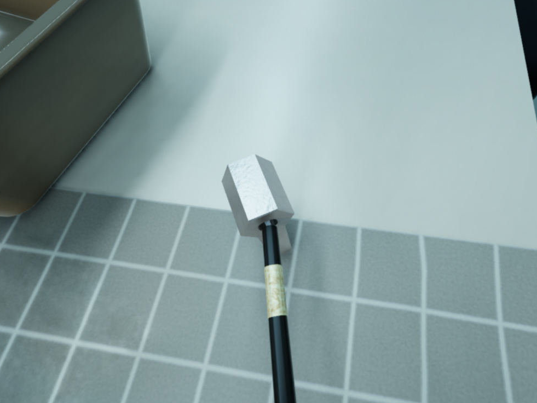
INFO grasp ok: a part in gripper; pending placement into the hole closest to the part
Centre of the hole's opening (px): (268, 224)
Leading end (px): (269, 228)
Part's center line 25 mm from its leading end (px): (274, 281)
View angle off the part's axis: 63.4 degrees
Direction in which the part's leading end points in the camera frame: [-0.15, -0.84, 0.52]
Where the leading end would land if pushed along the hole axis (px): (267, 222)
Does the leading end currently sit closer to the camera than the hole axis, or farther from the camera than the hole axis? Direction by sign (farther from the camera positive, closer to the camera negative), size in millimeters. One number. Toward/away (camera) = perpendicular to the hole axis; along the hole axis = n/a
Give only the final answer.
-3
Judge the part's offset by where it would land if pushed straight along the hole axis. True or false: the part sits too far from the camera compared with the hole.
False
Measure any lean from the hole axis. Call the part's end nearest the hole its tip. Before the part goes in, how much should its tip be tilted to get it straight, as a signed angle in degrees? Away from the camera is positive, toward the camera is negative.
-6.6°
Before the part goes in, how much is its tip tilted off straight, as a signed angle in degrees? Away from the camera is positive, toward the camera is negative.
+6.6°
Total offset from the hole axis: 3 mm
